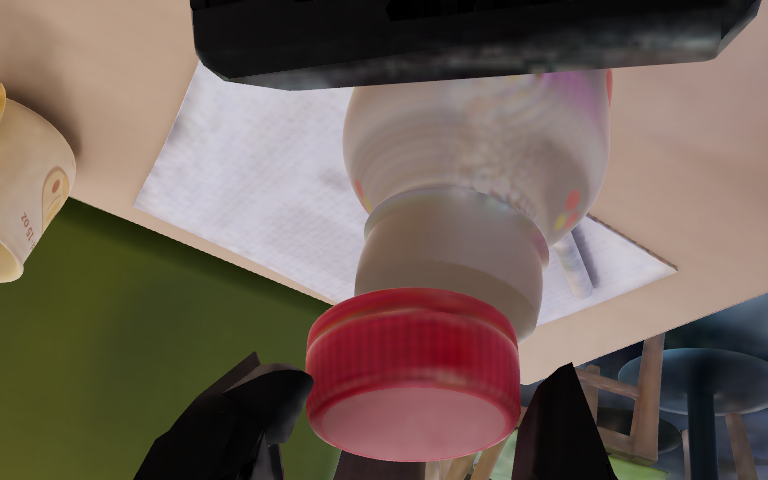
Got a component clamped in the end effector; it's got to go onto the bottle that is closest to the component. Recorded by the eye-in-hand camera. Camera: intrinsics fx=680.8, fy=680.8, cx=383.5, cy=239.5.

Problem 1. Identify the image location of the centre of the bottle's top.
(443, 312)
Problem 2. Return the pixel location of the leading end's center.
(411, 343)
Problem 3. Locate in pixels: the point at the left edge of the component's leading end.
(307, 340)
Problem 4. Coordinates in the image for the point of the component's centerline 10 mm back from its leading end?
(412, 389)
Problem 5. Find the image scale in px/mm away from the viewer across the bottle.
2.3
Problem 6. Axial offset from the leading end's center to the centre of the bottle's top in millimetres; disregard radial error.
7.3 mm
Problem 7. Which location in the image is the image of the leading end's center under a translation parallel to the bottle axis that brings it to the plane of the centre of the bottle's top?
(418, 312)
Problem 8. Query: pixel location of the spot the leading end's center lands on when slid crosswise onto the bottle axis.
(437, 344)
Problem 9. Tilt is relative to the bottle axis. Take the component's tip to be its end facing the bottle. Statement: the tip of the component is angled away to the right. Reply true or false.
false
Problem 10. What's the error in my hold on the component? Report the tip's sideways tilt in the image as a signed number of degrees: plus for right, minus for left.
-11°
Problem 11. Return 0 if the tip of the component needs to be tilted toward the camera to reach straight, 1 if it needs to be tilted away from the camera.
0
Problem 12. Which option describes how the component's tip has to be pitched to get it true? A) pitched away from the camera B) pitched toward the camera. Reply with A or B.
B
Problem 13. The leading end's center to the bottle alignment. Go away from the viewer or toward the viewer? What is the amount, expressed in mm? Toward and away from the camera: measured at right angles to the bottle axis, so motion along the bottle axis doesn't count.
2.0 mm toward
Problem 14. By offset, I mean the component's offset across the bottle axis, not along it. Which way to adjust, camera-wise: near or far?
Near.
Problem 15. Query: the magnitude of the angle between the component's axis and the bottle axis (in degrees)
12
